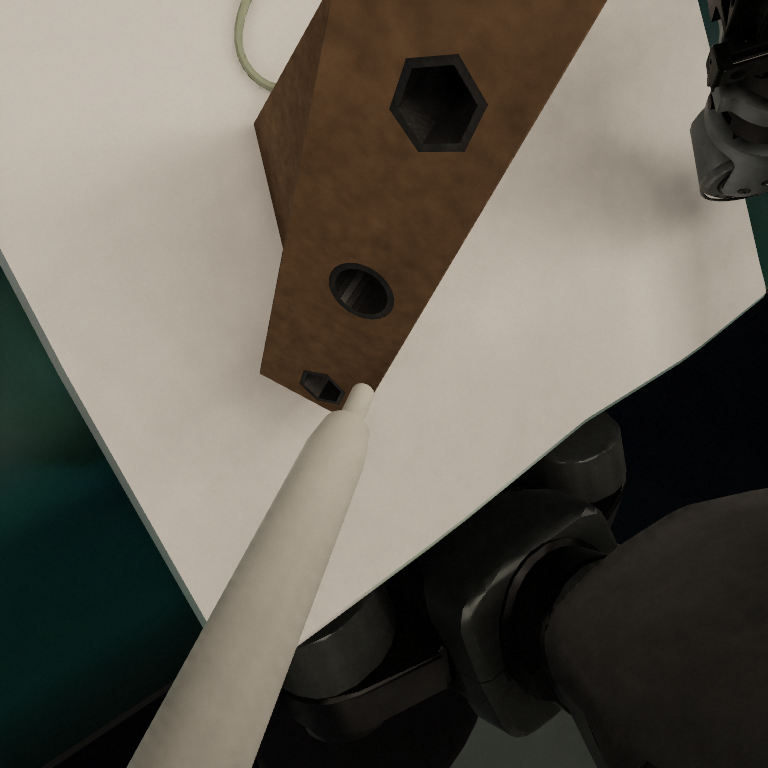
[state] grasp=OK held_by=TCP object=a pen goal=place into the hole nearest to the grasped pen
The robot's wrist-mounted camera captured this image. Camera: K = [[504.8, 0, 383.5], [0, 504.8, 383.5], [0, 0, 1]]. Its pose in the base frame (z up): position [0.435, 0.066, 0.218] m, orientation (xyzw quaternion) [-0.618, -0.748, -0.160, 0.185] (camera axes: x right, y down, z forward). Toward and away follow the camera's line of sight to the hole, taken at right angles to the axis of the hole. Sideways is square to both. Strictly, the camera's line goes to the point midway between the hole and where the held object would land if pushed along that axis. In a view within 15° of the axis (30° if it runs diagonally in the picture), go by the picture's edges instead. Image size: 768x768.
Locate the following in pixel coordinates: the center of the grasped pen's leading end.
x=363, y=392

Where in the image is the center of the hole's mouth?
x=361, y=292

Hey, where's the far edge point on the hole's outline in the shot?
x=352, y=309

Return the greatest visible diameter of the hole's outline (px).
58 px

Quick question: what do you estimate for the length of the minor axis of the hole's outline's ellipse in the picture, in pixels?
39 px

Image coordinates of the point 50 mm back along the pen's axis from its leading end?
x=275, y=581

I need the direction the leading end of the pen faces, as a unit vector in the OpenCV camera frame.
[0.22, -0.53, 0.82]

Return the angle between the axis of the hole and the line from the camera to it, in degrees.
47°

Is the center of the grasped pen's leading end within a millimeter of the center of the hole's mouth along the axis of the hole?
no

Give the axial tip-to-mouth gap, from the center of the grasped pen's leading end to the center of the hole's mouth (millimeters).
25.0 mm

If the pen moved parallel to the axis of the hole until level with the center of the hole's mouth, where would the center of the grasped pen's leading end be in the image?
x=401, y=319

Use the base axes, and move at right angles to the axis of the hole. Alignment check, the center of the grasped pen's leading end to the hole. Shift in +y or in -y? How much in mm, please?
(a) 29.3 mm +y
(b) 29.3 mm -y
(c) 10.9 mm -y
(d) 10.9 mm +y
c

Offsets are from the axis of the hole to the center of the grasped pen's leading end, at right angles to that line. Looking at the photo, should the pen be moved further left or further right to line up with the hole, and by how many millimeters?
Further left, 12.3 mm

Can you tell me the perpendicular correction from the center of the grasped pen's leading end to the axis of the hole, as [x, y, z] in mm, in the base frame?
[-4.6, -10.9, -3.3]

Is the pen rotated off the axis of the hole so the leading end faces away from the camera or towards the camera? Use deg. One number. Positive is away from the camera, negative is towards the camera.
21

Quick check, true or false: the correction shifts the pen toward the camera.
True

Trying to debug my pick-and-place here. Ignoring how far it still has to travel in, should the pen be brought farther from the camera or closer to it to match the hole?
Closer

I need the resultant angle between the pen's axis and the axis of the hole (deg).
21°
